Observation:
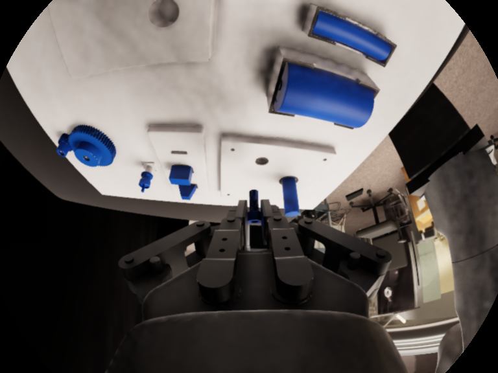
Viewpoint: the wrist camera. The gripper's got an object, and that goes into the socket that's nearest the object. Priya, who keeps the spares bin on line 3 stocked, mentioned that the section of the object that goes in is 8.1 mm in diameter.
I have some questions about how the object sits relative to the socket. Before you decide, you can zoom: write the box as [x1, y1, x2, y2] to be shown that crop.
[210, 140, 310, 240]
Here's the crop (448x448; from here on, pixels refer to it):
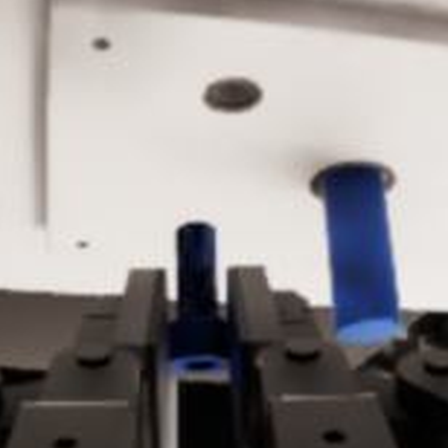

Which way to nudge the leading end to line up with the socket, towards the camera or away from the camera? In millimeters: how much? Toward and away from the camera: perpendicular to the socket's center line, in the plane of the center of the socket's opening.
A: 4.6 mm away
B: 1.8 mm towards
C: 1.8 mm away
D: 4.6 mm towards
D

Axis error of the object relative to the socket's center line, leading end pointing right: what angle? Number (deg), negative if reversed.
-1
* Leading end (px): [195, 229]
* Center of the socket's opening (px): [232, 96]
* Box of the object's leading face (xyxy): [175, 220, 216, 237]
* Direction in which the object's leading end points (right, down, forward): [-0.01, -0.90, 0.44]
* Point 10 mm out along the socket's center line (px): [234, 134]
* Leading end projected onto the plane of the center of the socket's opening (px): [194, 109]
